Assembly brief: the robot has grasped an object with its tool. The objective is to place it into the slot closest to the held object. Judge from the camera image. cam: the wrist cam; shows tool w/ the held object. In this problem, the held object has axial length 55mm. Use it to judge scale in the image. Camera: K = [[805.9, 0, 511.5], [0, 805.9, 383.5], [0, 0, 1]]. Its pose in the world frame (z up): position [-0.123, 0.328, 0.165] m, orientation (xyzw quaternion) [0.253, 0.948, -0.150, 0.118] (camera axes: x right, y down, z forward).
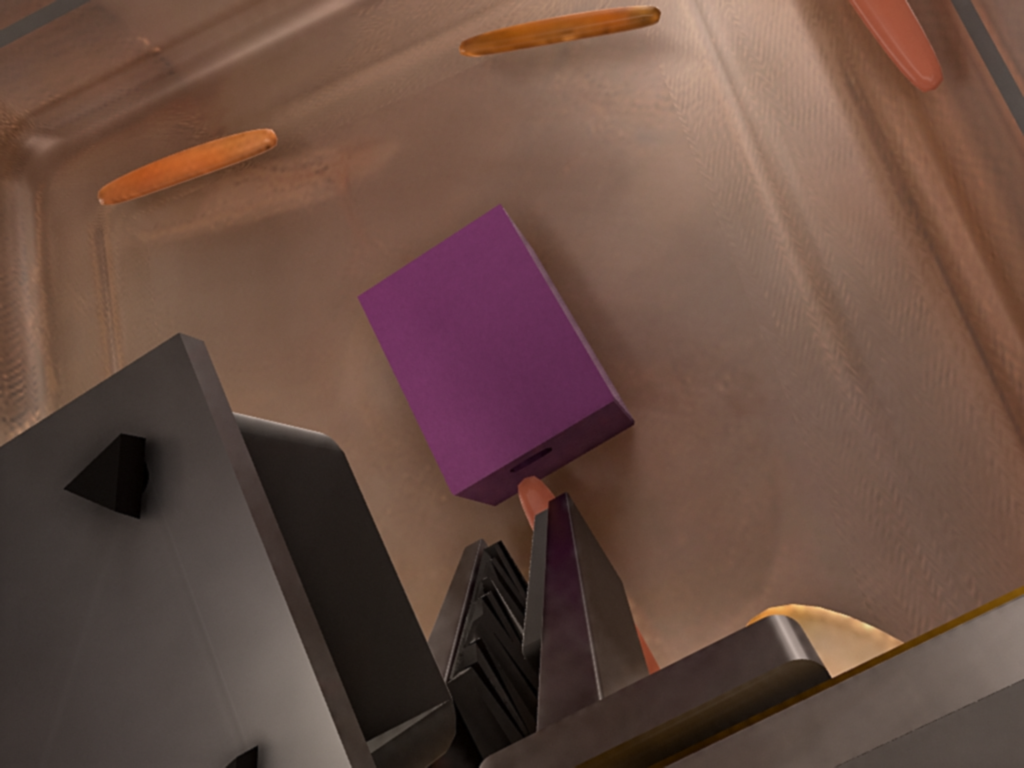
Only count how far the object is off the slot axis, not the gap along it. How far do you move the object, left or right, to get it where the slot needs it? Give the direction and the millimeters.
3 mm right
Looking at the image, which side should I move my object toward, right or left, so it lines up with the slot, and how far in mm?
Right, 3 mm
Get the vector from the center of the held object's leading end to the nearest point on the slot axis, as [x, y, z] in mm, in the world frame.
[-3.1, 0.0, 2.6]
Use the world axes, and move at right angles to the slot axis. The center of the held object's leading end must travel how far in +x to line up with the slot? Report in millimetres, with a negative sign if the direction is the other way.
-3
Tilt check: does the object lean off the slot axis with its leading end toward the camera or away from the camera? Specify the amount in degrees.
toward, 9°
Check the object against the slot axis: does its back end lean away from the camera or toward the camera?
away
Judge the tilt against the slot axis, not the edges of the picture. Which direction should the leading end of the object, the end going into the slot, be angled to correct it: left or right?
right
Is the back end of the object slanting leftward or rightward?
It slants rightward.
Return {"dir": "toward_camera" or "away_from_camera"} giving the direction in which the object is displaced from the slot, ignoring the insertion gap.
{"dir": "away_from_camera"}
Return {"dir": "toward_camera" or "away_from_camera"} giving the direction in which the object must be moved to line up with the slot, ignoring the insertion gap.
{"dir": "toward_camera"}
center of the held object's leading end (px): [524, 478]
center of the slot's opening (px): [531, 460]
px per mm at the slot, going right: 5.5
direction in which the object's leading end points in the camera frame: [-0.50, -0.84, 0.19]
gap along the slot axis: 2 mm
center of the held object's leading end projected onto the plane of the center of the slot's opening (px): [520, 470]
